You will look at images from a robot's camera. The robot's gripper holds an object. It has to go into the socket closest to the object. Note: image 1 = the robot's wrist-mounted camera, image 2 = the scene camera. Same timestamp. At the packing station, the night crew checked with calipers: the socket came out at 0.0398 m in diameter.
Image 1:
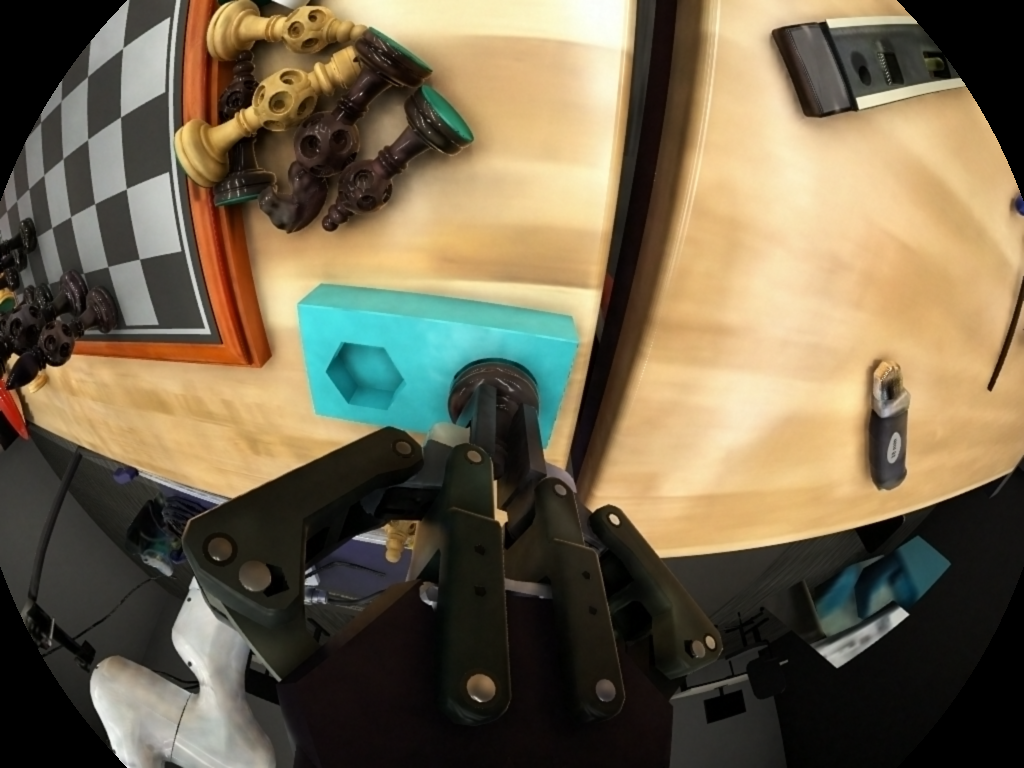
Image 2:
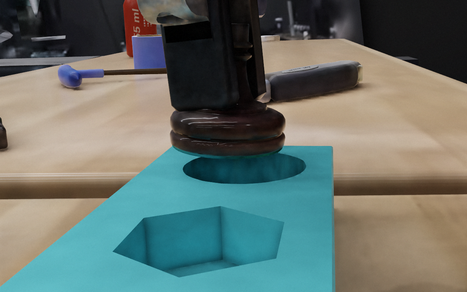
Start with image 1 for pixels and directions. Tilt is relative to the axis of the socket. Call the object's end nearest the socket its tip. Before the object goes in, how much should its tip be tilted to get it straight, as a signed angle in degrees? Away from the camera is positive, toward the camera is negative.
+3°
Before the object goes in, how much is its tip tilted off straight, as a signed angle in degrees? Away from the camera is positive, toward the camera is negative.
-3°
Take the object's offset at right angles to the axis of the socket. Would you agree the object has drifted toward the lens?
Yes
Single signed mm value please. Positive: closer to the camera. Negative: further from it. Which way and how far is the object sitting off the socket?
5.1
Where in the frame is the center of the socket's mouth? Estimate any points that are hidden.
(494, 396)
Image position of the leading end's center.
(494, 396)
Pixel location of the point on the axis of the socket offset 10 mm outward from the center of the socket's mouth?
(493, 411)
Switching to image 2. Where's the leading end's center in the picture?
(227, 145)
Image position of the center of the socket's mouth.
(243, 165)
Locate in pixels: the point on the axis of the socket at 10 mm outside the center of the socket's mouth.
(242, 135)
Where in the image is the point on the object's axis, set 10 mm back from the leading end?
(227, 114)
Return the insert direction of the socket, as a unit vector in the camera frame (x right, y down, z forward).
[0.04, 0.97, 0.23]
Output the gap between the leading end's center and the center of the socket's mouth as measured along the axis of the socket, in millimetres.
6.8 mm
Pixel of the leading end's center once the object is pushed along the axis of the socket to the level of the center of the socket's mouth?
(228, 165)
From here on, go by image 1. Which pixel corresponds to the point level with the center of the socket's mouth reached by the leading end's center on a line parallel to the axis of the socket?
(495, 387)
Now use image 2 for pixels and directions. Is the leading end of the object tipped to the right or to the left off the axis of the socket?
Left
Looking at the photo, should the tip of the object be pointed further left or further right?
It should be pointed further right.
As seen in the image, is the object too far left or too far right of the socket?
Too far left
